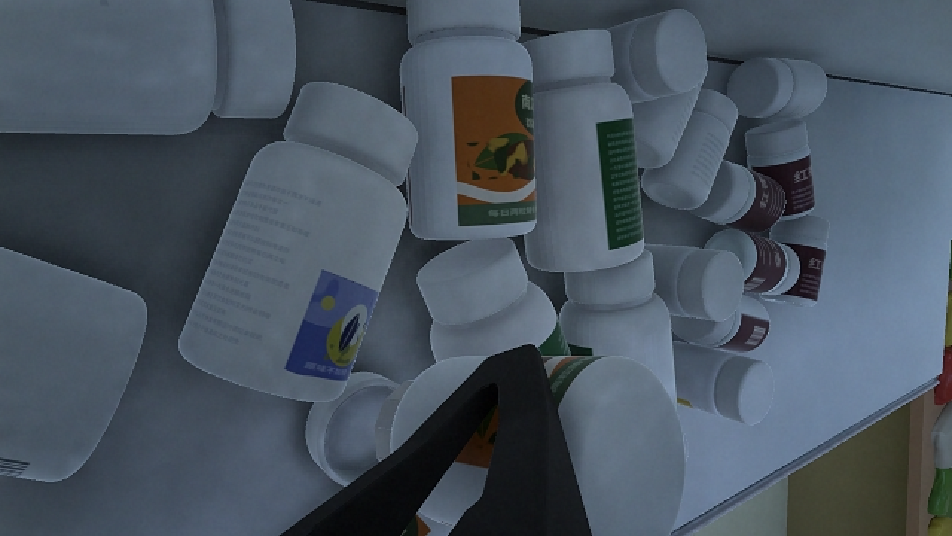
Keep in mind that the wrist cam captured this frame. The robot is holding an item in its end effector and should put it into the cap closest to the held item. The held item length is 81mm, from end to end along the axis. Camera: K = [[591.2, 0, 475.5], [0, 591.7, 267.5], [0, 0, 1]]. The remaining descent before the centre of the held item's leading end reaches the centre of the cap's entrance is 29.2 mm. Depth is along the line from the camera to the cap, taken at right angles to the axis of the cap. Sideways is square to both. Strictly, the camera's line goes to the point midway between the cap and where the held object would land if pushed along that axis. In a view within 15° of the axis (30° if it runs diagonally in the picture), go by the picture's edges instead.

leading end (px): [420, 431]
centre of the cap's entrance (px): [372, 434]
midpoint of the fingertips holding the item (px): [562, 420]
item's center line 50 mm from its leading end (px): [534, 449]
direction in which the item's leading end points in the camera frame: [-0.66, 0.11, 0.75]
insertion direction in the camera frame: [-0.58, -0.09, 0.81]
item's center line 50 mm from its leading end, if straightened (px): [519, 493]
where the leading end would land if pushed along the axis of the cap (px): [379, 406]
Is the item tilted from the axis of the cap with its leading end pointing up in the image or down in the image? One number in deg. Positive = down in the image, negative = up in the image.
12.7
